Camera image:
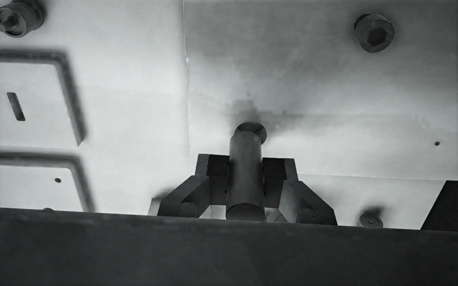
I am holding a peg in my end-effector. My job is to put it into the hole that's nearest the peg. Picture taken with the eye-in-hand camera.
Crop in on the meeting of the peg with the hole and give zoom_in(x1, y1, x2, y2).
zoom_in(160, 90, 320, 250)
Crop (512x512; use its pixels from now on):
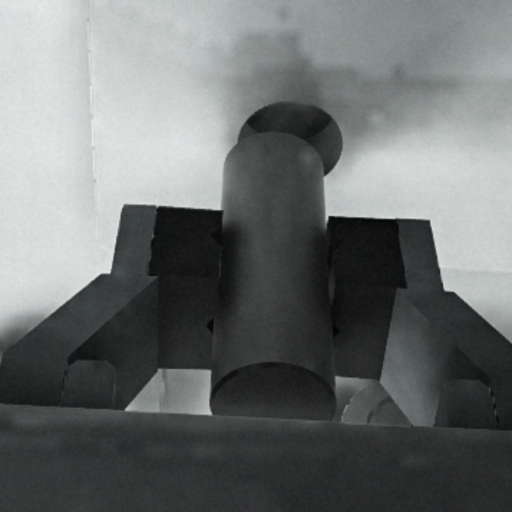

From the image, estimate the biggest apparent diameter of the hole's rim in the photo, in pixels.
104 px

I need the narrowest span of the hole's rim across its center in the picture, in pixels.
85 px

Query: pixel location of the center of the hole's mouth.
(290, 145)

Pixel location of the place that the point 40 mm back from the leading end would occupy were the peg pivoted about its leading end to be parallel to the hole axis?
(274, 346)

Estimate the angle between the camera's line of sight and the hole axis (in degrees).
35 deg

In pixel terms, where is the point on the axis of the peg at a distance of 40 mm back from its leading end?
(272, 355)

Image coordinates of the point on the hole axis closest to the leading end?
(290, 153)

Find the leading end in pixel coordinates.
(272, 170)

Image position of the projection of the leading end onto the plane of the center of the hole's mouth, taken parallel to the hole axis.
(272, 162)

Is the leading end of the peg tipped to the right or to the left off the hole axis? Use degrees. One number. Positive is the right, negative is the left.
0

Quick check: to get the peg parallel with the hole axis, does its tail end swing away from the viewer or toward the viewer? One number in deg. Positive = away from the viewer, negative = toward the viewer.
-2

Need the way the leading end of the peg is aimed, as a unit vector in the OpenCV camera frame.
[0.04, -0.62, 0.78]

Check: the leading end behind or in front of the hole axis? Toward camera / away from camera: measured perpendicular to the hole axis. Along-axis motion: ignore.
Behind
